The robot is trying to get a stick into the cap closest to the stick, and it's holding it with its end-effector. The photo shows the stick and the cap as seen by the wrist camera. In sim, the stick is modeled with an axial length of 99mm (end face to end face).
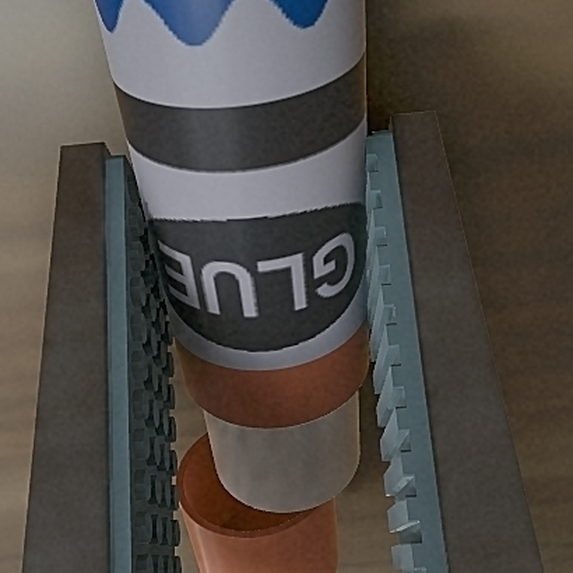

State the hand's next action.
Move the stick 5.8 mm left and 2.5 mm away from the camera. Then slide it straight in.
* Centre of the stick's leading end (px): (287, 453)
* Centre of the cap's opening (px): (253, 471)
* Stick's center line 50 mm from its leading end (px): (252, 168)
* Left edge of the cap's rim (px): (183, 483)
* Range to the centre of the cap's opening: 12.8 cm
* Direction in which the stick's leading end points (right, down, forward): [0.09, 0.74, 0.66]
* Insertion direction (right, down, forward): [0.10, 0.76, 0.64]
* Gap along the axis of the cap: 5.8 mm
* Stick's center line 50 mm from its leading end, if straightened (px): (246, 163)
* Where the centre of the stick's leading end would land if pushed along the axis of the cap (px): (290, 477)
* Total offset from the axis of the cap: 6.3 mm
